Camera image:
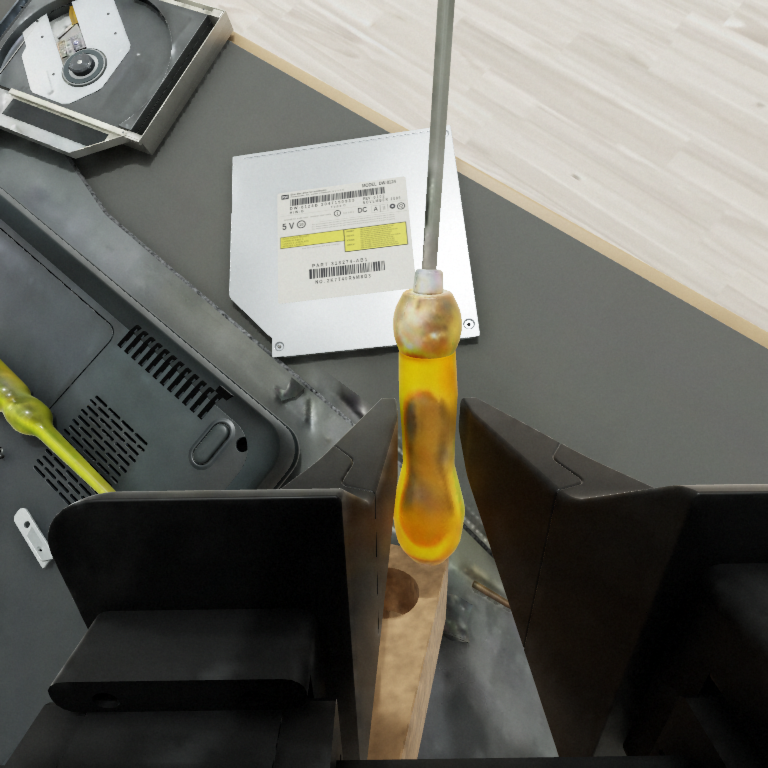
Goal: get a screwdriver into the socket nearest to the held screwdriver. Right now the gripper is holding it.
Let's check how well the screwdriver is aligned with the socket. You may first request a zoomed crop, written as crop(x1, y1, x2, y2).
crop(220, 280, 620, 680)
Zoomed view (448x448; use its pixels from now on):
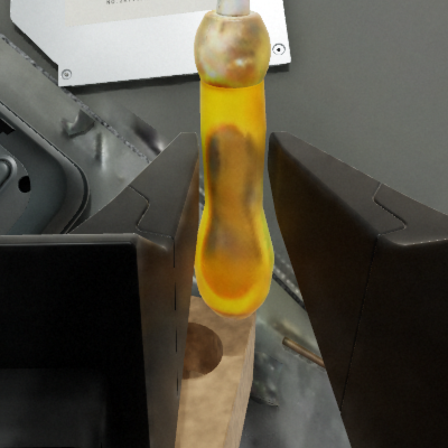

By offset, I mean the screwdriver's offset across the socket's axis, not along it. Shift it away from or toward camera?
Away

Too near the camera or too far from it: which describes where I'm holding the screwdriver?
Too near the camera.

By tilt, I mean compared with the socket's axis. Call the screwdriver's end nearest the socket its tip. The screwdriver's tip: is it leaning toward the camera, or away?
away

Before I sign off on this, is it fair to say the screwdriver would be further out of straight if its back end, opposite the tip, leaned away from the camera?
No

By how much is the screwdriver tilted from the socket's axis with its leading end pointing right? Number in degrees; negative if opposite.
1

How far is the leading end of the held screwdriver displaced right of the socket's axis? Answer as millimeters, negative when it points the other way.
14

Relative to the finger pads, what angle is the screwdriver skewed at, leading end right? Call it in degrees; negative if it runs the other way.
1
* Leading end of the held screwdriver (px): [232, 304]
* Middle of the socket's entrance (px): [185, 347]
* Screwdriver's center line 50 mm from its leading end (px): [235, 143]
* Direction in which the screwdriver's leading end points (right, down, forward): [0.03, 0.93, 0.38]
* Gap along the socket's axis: 20 mm
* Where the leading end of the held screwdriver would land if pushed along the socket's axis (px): [230, 361]
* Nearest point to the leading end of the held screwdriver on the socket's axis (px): [185, 292]
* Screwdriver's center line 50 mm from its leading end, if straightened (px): [239, 135]
